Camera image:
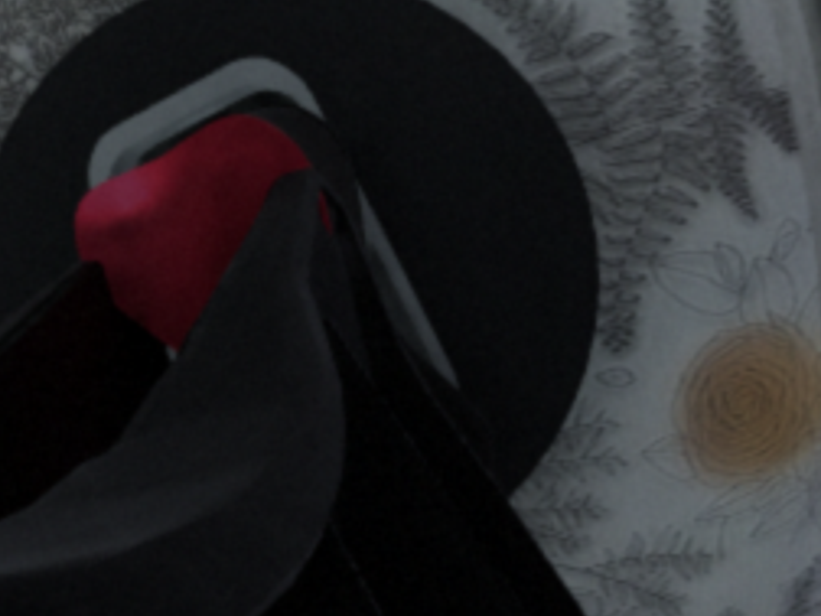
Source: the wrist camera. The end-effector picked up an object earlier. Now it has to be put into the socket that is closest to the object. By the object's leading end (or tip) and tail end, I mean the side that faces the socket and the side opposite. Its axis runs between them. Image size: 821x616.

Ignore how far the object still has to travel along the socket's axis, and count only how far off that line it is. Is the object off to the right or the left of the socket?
It's off to the right.
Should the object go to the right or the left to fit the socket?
It should go to the left.
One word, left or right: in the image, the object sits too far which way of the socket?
right
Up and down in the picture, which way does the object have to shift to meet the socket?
Up
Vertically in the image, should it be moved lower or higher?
Higher
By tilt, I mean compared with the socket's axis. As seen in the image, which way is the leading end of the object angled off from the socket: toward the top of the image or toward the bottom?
top
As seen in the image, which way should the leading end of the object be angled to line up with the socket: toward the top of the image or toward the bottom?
bottom
